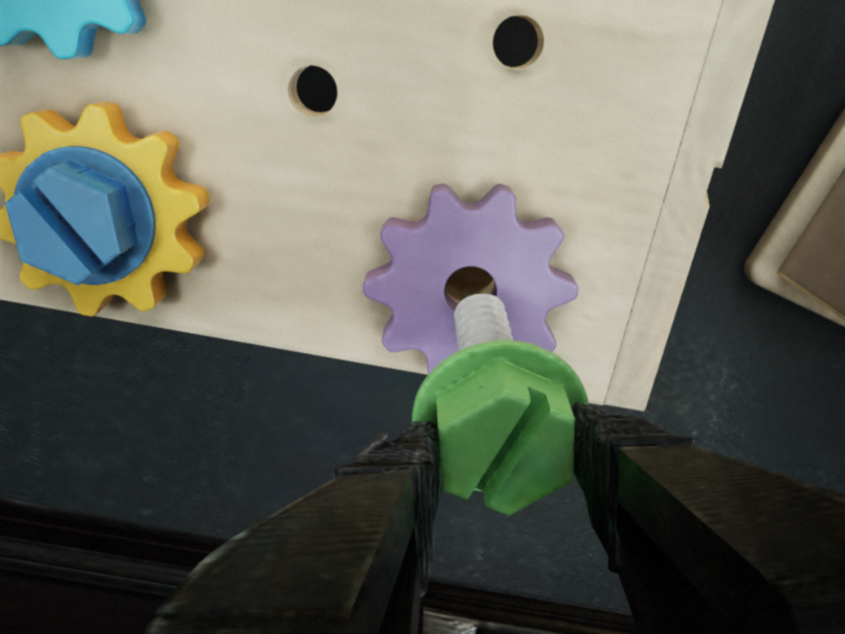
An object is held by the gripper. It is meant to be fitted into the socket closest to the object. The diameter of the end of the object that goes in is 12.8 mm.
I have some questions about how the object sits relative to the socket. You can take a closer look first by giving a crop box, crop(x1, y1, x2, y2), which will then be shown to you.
crop(400, 250, 600, 450)
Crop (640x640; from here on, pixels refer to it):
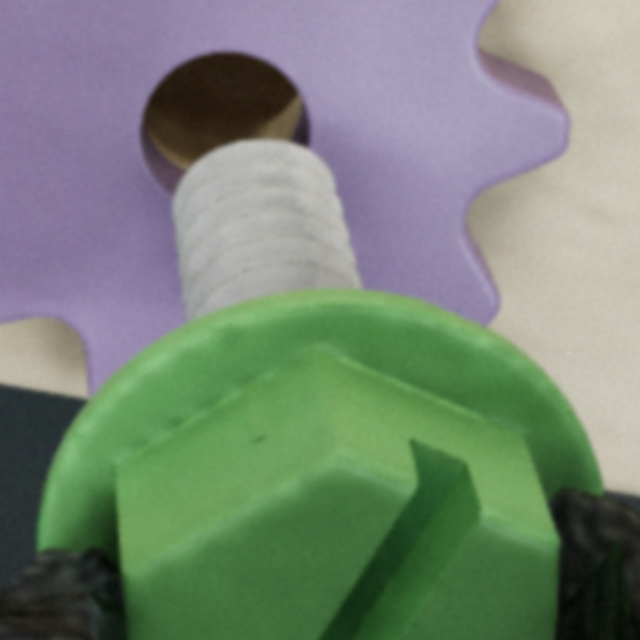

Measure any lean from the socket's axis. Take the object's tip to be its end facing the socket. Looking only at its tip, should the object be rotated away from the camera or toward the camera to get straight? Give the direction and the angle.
Away from the camera, 7°

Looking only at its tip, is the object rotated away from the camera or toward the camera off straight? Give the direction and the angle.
Toward the camera, 7°

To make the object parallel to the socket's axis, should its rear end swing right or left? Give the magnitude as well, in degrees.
Left, 1 deg

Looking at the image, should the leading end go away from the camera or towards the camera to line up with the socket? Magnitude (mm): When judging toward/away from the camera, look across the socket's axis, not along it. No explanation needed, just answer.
Towards, 4 mm

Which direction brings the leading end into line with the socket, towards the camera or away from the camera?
Towards
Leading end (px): [262, 194]
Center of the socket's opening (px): [224, 133]
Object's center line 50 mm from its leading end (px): [337, 567]
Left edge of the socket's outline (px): [141, 145]
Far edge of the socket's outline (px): [236, 212]
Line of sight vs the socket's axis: 18 deg
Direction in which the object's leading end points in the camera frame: [-0.02, -0.45, 0.89]
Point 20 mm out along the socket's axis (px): [235, 222]
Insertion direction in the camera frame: [0.02, -0.34, 0.94]
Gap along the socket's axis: 4 mm
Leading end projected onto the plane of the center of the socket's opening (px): [259, 177]
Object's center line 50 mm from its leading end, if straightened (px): [307, 483]
